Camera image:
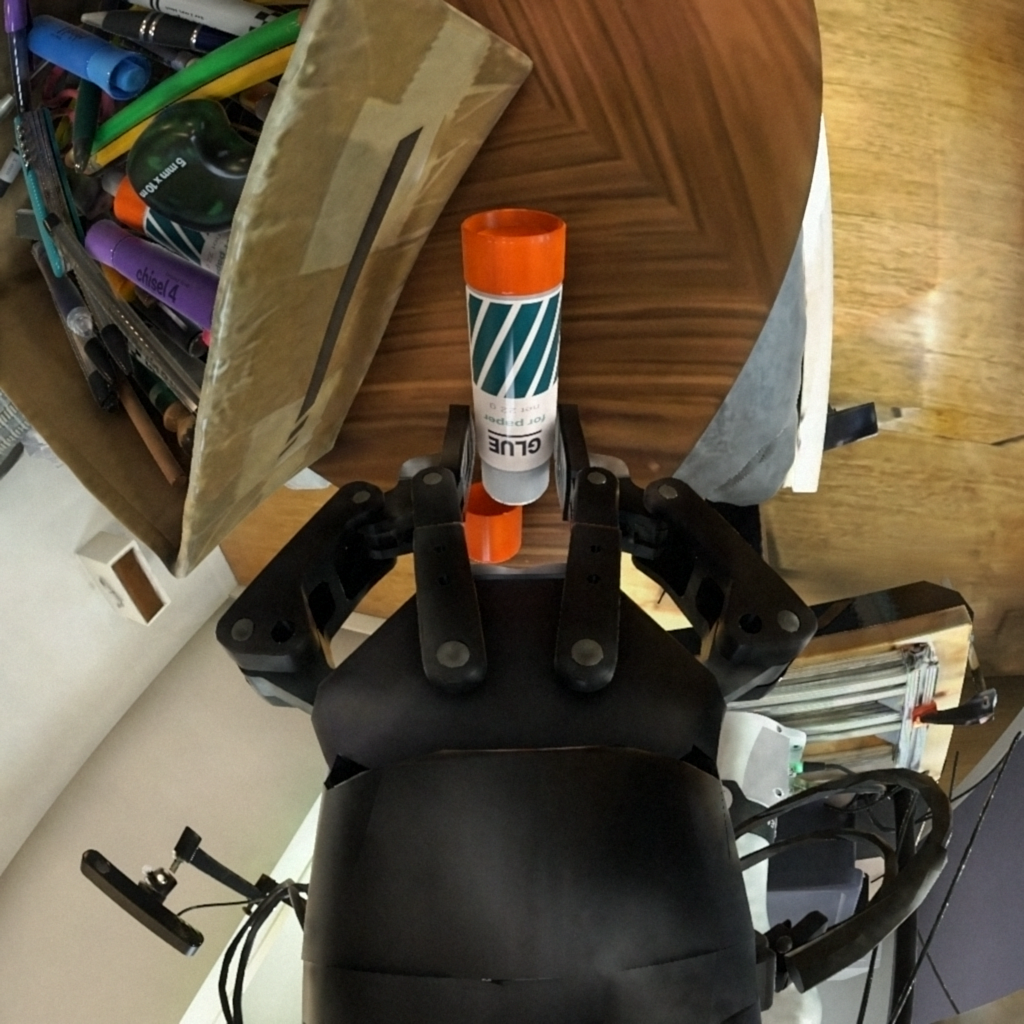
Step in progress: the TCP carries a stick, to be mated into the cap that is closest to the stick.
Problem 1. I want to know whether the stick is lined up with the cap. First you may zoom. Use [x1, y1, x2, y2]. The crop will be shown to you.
[270, 160, 760, 650]
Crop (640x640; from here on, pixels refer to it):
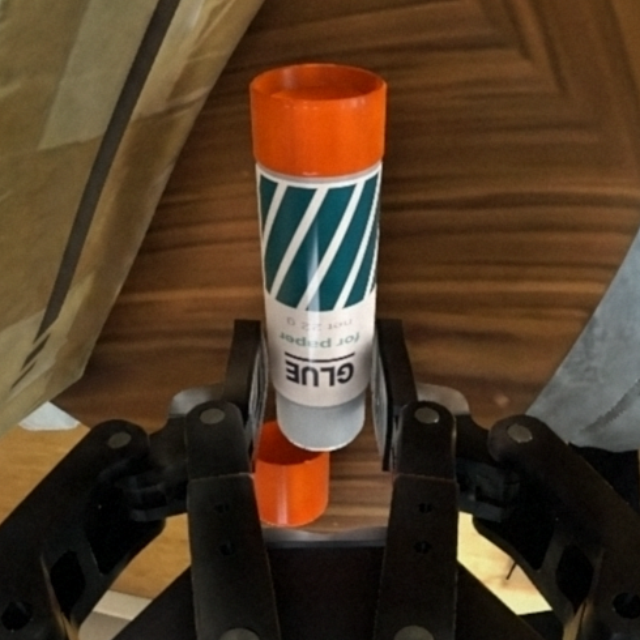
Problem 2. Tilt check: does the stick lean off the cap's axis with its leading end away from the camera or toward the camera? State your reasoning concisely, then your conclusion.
If it were straight, the stick would be seen about 58° from end-on
It's seen about 45° from end-on
Its tail end leans 58 - 45 = 13° toward the camera, so its leading end points away from the camera
=> Away
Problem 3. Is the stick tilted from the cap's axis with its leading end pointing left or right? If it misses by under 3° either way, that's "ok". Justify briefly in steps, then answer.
Leading end at x=320, y=424
50 mm back along its center line: x=319, y=275
If it were straight, that would be at x=321, y=256
The difference has a component of 3.8 px left
At about 4.12 px/mm, that's 3.8 / 4.12 = 0.9 mm
Its tail end leans asin(0.9 / 50) = 1° that way, so its leading end points right
=> ok
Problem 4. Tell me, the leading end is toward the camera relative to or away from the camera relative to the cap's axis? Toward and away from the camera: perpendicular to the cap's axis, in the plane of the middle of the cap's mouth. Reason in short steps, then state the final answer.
Leading end at x=320, y=424, cap at x=286, y=441
Gap along the axis ≈ 17.2 mm
Pushed straight in, it lands at x=320, y=472
Its miss has a component of 31.9 px toward the camera
Scale that way ≈ 1.86 px/mm
Offset = 31.9 / 1.86 = 17.2 mm
=> Toward
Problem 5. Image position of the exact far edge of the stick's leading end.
x=319, y=397
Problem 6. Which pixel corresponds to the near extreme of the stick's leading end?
x=322, y=453
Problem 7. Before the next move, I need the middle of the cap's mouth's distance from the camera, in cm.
21.8 cm
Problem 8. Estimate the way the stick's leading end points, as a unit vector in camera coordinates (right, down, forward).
[0.01, 0.67, 0.75]
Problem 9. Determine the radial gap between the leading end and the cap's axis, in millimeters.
20.1 mm
